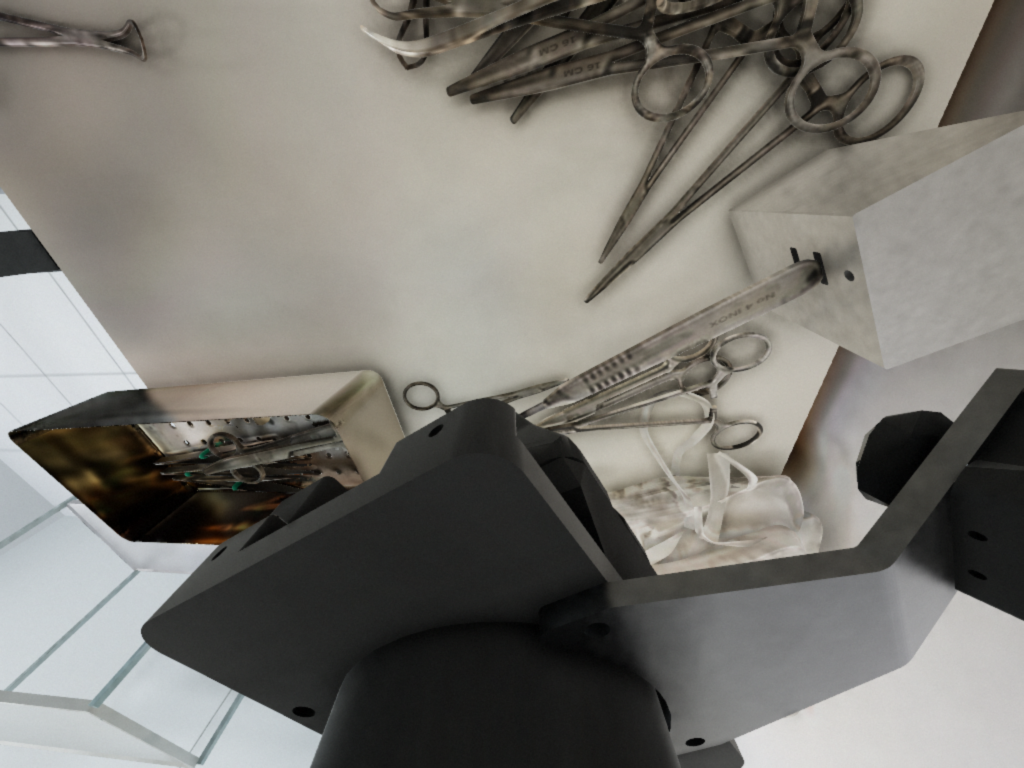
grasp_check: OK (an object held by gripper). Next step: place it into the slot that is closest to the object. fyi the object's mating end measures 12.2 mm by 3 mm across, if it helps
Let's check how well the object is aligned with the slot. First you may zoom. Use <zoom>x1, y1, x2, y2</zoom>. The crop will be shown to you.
<zoom>680, 180, 870, 370</zoom>
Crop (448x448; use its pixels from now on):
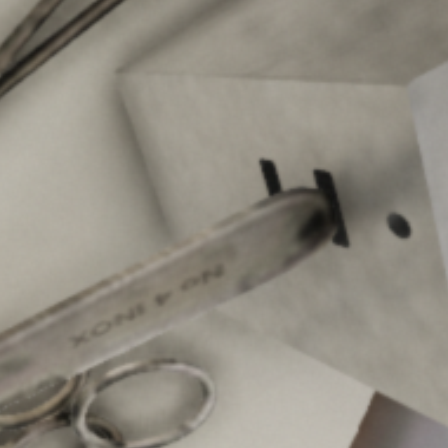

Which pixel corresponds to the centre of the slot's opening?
(331, 209)

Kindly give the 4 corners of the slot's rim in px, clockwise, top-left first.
(312, 168), (330, 171), (351, 249), (332, 243)

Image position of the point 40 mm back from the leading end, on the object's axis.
(55, 344)

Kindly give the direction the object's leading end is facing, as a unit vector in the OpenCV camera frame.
[0.85, -0.45, -0.29]

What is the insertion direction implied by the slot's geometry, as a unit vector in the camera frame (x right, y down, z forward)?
[0.81, -0.44, -0.37]

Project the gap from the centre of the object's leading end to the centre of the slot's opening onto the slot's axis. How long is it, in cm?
0.12 cm

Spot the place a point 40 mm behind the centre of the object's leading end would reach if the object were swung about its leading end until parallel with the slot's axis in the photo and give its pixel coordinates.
(49, 347)

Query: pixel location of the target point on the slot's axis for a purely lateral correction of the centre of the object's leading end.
(322, 213)

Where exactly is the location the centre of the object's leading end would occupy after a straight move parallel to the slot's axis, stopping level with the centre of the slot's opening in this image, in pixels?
(339, 204)

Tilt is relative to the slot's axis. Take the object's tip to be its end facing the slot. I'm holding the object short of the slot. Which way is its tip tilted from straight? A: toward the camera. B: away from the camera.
B

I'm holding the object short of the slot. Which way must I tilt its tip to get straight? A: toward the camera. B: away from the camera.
A

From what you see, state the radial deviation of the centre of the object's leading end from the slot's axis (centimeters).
0.23 cm
